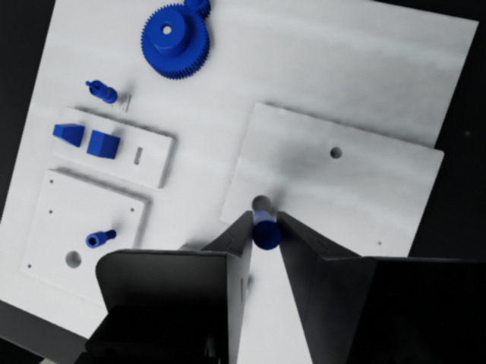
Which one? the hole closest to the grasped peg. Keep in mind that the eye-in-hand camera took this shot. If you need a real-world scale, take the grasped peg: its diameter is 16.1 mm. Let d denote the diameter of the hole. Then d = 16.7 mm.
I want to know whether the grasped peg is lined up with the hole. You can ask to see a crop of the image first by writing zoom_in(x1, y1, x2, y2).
zoom_in(190, 160, 290, 260)
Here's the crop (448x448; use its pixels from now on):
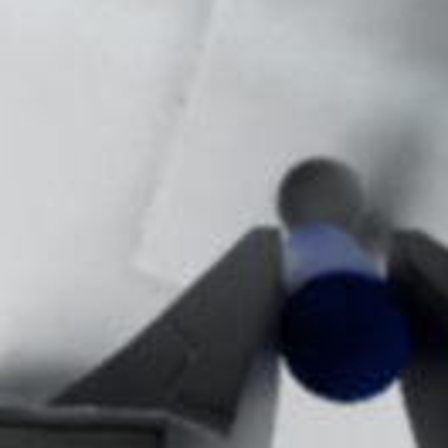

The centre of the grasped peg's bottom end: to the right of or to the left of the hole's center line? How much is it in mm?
Left, 0.5 mm

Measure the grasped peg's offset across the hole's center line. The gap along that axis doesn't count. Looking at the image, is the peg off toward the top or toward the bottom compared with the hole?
It's off toward the bottom of the image.

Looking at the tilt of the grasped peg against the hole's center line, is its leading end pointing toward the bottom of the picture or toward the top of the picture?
Down

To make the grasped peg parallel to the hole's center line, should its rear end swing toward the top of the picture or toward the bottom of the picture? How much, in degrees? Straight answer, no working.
Down, 4°

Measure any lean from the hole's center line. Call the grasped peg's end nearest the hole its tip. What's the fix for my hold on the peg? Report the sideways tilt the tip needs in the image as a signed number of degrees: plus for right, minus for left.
3°

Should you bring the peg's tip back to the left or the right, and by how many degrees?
The right, 3°

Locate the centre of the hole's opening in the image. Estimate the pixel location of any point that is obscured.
(321, 202)

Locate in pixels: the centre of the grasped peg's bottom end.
(318, 266)

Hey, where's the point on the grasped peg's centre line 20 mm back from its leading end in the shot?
(327, 288)

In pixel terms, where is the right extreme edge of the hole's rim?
(367, 203)

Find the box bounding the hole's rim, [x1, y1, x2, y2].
[276, 158, 367, 246]

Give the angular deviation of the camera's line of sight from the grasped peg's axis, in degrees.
10°

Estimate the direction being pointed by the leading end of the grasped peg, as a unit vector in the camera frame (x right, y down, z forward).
[0.04, 0.05, 1.00]

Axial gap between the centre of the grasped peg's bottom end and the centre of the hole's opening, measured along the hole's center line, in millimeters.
Hard to tell when looking along the axis: about 0 to 11 mm. A side view would help.

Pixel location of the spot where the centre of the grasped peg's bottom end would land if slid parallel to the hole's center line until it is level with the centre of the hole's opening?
(318, 264)

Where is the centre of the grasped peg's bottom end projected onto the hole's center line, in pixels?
(321, 203)
